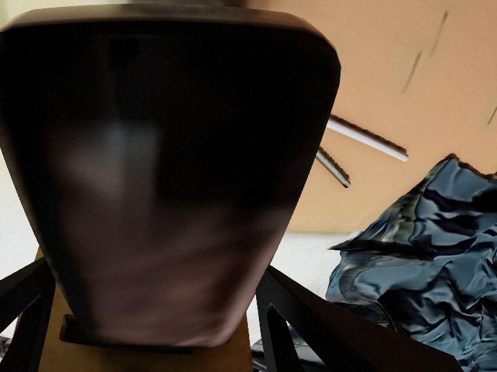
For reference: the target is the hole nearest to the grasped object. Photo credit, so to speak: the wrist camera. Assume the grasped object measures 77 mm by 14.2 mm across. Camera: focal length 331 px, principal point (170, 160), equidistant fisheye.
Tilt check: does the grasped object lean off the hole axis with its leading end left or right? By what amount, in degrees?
Right, 7°
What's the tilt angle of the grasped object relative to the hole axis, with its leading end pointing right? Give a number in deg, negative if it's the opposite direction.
7
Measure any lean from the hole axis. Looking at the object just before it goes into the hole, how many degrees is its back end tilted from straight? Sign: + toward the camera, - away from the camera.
+2°
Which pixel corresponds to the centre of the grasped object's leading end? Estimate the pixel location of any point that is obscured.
(158, 338)
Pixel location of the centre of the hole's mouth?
(129, 336)
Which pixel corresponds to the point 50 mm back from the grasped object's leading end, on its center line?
(158, 301)
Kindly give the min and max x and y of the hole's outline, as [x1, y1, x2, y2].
[58, 313, 198, 354]
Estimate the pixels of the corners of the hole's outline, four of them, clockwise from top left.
(63, 313), (197, 327), (198, 354), (58, 340)
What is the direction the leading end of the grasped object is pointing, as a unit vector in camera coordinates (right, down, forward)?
[-0.03, 0.77, 0.64]
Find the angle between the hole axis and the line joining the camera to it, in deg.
20°
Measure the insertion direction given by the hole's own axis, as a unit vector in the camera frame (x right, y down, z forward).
[-0.16, 0.76, 0.62]
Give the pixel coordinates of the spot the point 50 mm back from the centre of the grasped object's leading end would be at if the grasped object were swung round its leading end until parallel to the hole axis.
(173, 301)
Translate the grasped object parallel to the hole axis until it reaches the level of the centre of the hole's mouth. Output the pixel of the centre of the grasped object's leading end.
(157, 341)
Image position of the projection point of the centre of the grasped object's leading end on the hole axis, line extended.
(130, 332)
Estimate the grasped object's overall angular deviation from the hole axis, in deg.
8°
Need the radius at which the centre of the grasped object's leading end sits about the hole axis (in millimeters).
16.2 mm
